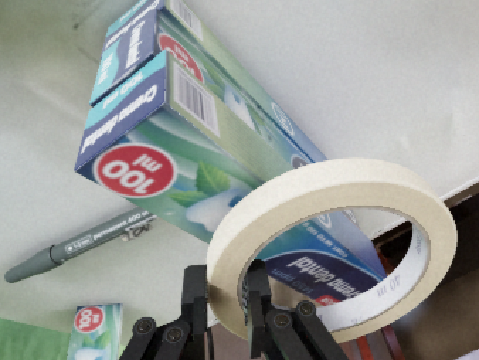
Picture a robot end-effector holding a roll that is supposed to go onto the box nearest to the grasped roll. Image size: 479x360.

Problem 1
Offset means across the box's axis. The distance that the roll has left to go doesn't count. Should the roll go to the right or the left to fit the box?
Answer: It should go to the left.
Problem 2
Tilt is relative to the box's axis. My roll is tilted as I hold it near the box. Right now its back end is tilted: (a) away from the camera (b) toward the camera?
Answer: b
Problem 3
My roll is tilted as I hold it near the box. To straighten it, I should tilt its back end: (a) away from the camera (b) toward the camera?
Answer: a
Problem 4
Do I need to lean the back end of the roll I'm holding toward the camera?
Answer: No.
